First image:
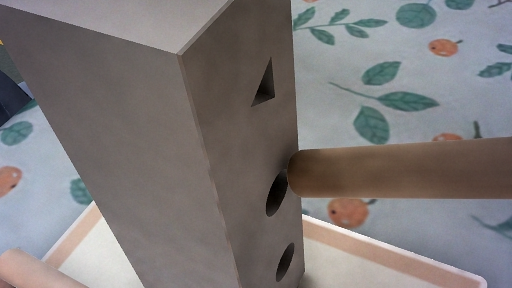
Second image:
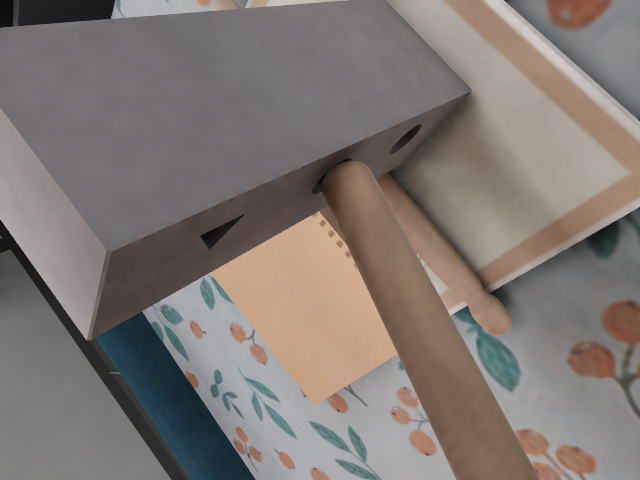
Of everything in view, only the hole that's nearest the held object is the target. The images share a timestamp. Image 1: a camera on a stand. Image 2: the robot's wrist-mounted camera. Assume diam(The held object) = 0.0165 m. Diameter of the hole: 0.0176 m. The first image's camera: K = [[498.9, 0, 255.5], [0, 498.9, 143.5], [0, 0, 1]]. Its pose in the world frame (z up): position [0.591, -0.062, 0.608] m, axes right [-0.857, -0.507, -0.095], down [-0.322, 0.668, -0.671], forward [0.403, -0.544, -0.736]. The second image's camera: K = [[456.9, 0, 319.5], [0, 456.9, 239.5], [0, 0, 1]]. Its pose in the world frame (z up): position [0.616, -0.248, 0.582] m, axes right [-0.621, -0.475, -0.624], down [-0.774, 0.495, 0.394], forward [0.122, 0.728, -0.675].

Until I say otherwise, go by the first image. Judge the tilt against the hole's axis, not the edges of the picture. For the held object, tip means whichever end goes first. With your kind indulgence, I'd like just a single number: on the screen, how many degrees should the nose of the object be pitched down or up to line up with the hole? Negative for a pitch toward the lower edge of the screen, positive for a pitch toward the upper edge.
+17°
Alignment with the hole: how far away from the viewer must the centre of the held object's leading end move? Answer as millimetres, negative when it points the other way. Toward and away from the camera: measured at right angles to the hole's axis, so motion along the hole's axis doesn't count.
-1.1
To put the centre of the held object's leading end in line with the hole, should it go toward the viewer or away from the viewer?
Toward
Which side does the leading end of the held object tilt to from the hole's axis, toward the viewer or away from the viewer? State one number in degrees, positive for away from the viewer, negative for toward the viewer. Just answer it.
18
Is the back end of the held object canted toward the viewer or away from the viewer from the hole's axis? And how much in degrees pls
18° toward
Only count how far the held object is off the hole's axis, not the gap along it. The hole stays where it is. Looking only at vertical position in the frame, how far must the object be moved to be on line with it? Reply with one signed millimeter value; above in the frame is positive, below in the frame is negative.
-8.1 mm
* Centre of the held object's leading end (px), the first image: x=293, y=173
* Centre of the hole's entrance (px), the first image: x=277, y=192
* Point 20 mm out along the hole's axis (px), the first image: x=331, y=213
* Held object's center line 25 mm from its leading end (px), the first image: x=359, y=172
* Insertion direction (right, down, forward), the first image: [-0.87, -0.30, 0.39]
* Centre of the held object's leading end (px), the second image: x=341, y=171
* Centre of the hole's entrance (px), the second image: x=331, y=176
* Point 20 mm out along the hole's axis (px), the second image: x=370, y=221
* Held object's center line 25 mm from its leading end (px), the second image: x=373, y=235
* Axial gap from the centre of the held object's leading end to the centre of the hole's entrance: 2.7 mm
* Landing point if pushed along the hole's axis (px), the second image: x=335, y=165
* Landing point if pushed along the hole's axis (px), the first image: x=286, y=171
